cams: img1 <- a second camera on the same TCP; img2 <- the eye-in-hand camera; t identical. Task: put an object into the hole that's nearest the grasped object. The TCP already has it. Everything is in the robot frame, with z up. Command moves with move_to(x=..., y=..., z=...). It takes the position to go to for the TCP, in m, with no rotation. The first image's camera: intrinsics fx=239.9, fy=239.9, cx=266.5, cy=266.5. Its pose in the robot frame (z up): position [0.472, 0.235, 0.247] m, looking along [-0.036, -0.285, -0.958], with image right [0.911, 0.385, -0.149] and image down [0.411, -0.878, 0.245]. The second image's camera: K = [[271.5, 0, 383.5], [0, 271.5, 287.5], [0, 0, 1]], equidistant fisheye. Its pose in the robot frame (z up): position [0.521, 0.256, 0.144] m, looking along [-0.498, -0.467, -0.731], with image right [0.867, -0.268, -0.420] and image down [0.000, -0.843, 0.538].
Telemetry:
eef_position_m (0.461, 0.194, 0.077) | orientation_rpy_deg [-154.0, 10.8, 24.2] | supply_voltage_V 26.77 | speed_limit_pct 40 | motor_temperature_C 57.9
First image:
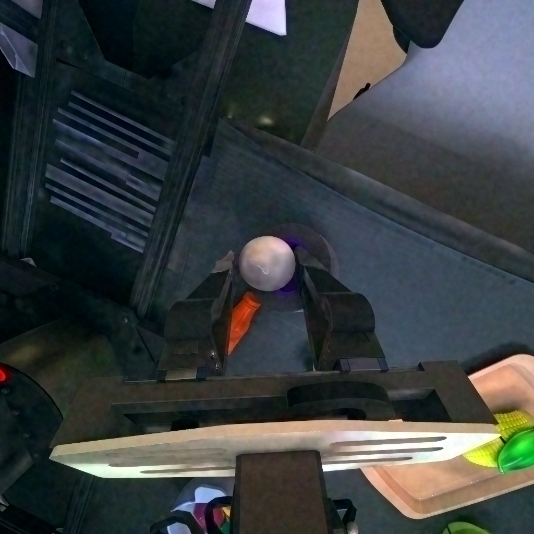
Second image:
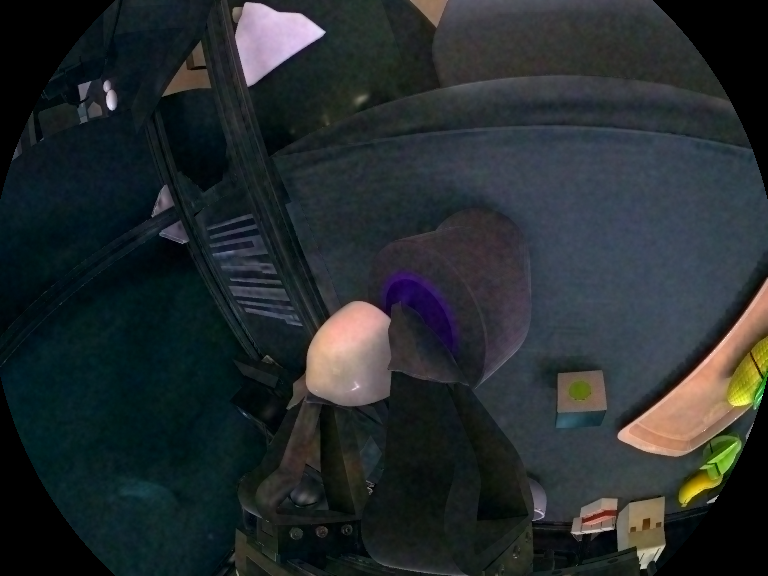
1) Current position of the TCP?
(0.461, 0.194, 0.077)
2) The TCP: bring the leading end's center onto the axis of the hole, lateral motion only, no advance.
move_to(x=0.465, y=0.197, z=0.078)
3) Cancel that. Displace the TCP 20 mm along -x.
move_to(x=0.441, y=0.194, z=0.077)
